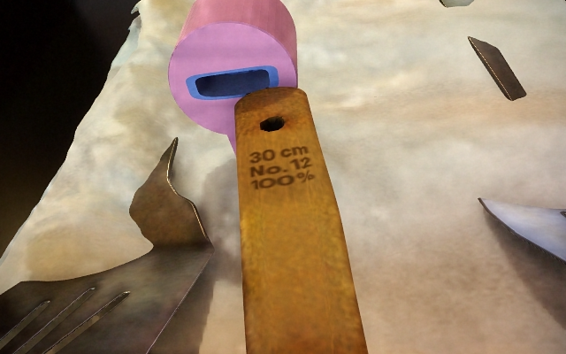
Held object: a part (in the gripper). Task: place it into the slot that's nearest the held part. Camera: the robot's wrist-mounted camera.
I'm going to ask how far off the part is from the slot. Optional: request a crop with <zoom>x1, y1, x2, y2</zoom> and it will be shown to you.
<zoom>60, 24, 390, 354</zoom>
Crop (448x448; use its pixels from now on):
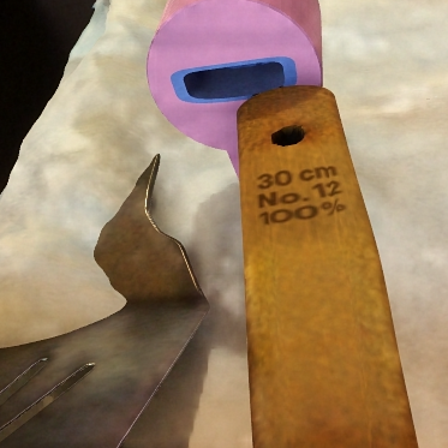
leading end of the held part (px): (284, 99)
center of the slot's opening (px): (234, 81)
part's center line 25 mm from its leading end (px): (294, 161)
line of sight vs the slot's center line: 31.0°
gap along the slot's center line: 0.7 mm
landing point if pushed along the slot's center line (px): (284, 97)
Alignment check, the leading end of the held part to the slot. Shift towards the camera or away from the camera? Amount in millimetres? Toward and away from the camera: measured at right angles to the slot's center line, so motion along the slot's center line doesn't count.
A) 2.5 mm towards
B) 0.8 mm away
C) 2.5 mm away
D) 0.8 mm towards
A
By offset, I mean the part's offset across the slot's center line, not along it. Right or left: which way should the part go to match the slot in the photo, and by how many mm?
Left, 11.7 mm
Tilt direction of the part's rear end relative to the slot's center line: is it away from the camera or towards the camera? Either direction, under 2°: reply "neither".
towards
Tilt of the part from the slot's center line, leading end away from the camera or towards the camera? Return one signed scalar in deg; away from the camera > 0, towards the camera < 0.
3.2
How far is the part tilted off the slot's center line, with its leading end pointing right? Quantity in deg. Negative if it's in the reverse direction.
-5.9
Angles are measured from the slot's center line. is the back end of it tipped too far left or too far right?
right
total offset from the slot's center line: 11.9 mm
